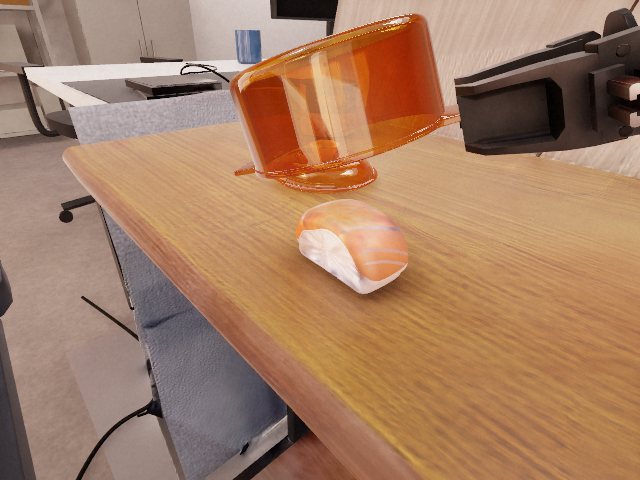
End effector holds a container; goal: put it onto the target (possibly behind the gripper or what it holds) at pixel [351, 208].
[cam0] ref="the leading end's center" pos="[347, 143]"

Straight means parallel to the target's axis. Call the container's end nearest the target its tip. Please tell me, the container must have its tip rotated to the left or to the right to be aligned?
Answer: To the left.
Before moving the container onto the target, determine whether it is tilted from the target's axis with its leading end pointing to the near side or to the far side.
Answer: Near side
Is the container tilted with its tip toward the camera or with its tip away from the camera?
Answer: It's tilted 5.0° with its tip toward the camera.
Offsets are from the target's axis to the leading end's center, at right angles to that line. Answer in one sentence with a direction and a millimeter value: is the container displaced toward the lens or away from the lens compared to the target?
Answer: It is displaced 5 mm away from the lens.
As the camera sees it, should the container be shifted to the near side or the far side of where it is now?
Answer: the near side
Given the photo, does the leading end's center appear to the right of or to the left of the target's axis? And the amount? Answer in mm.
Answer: 3 mm left
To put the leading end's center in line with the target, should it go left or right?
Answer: Right
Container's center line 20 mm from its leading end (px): [335, 96]
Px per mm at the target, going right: 2.1
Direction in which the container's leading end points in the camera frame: [0.29, 0.88, 0.37]
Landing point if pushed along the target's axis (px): [344, 203]
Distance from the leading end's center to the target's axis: 6 mm
